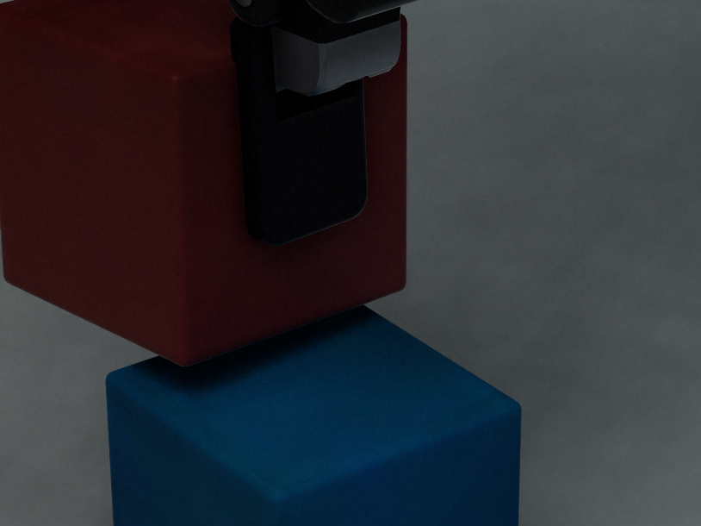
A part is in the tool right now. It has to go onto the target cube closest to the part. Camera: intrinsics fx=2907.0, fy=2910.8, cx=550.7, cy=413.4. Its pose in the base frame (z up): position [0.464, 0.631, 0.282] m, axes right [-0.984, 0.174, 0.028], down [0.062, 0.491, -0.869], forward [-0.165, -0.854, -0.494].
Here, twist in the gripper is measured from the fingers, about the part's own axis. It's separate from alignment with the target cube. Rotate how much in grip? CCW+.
-2.3°

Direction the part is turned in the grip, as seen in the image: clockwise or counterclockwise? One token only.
counterclockwise

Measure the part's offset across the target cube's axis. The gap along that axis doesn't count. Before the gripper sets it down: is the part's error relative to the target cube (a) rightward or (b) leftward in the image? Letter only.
b

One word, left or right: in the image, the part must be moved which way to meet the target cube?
right

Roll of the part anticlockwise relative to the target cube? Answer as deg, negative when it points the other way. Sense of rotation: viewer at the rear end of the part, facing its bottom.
5.9

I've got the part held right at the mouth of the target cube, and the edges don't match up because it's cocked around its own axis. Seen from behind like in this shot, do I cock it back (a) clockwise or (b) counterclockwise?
a

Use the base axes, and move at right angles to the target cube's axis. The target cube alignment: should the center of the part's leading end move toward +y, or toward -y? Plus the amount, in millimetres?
+y, 29.7 mm

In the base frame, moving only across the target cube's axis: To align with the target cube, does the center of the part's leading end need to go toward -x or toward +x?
-x

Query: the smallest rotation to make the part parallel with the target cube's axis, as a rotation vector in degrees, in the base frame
[-5, 1, 0]

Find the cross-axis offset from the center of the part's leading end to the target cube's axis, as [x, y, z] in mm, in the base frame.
[-15.2, 29.7, 0.0]

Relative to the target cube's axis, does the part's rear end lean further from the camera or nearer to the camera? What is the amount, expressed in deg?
further, 4.6°

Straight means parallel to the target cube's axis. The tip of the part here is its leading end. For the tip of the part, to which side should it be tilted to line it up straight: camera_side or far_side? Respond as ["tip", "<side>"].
["tip", "far_side"]

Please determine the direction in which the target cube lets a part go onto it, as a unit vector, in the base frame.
[0.00, 0.00, -1.00]

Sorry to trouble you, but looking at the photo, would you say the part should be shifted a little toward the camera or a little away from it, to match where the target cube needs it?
toward

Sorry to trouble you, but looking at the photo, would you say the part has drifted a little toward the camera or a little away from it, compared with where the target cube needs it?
away

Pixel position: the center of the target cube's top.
(312, 386)

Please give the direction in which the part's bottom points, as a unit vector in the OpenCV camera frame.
[-0.02, 0.91, 0.42]

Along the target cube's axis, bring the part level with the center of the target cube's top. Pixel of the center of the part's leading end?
(206, 307)
